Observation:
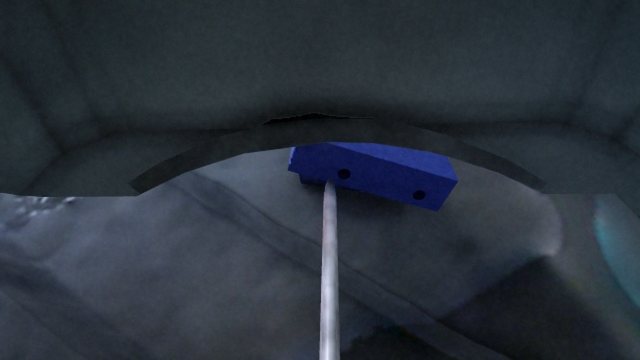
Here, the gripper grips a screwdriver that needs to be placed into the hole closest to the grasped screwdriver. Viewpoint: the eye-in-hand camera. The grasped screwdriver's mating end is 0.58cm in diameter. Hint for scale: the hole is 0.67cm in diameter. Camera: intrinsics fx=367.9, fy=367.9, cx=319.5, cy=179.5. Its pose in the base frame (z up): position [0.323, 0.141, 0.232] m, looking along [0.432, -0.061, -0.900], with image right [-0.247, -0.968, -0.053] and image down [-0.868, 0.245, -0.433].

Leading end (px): (330, 178)
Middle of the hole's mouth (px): (344, 174)
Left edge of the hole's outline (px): (337, 174)
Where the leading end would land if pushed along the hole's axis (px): (330, 170)
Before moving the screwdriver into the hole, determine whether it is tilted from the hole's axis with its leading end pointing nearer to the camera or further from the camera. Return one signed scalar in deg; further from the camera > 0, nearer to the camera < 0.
4
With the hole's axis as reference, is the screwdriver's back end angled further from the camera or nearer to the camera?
Nearer
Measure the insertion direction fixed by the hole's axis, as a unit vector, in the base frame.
[0.85, -0.22, -0.48]
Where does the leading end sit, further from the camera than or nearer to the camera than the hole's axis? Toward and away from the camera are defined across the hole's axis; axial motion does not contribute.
Nearer
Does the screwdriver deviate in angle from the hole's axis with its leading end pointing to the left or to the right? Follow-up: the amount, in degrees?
1° left
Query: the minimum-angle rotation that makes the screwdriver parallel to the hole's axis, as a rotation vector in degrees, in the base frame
[-1, -3, 0]
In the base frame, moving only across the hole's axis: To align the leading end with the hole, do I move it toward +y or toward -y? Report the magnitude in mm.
6.6 mm -y
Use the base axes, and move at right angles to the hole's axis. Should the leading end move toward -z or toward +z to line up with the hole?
-z
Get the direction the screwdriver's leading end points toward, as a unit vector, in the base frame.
[0.82, -0.20, -0.53]
